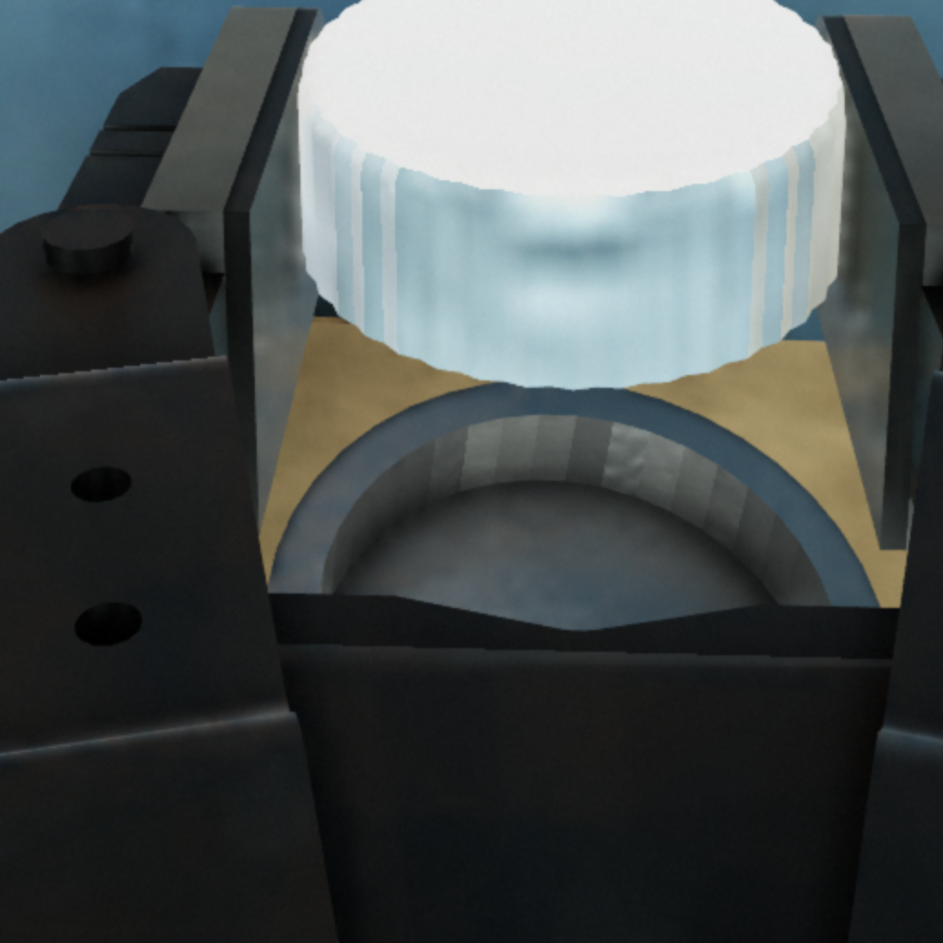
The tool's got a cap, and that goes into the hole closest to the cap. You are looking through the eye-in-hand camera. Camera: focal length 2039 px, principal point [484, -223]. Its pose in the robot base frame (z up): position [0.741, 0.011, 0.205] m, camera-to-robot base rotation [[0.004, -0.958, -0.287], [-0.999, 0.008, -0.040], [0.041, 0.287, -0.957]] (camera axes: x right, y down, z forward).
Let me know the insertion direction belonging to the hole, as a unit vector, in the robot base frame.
[-0.97, 0.09, -0.24]
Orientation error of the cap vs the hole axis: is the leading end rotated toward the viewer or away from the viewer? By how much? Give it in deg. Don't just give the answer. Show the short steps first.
If it were straight, the cap would be seen about 48° from end-on
It's seen about 59° from end-on
Its tail end leans 59 - 48 = 11° away from the viewer, so its leading end points toward the viewer
Answer: 11° toward
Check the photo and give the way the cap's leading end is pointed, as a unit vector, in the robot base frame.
[-1.00, -0.01, -0.02]
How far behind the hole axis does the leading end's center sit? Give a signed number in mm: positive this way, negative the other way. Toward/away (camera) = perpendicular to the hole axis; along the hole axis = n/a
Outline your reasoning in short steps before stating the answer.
Leading end at [569, 232], hole at [580, 619]
Gap along the axis ≈ 38.1 mm
Pushed straight in, it lands at [511, 577]
Its miss has a component of 25.4 px away from the viewer
Scale that way ≈ 10.27 px/mm
Offset = 25.4 / 10.27 = 2.5 mm
Answer: 2.5
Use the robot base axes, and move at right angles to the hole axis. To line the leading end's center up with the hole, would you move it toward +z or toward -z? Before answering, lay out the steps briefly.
Move to the right ≈ 6.2 mm, along [-0.14, -0.97, 0.19]
Move away from the viewer ≈ -2.5 mm, along [0.22, -0.22, -0.95]
z: 6.2 × 0.19 + -2.5 × -0.95 = 3.6 mm
Answer: +z
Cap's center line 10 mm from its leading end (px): [570, 109]
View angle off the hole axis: 38°
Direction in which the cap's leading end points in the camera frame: [0.00, 0.95, 0.31]
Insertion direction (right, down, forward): [-0.11, 0.86, 0.50]
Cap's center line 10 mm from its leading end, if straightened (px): [587, 127]
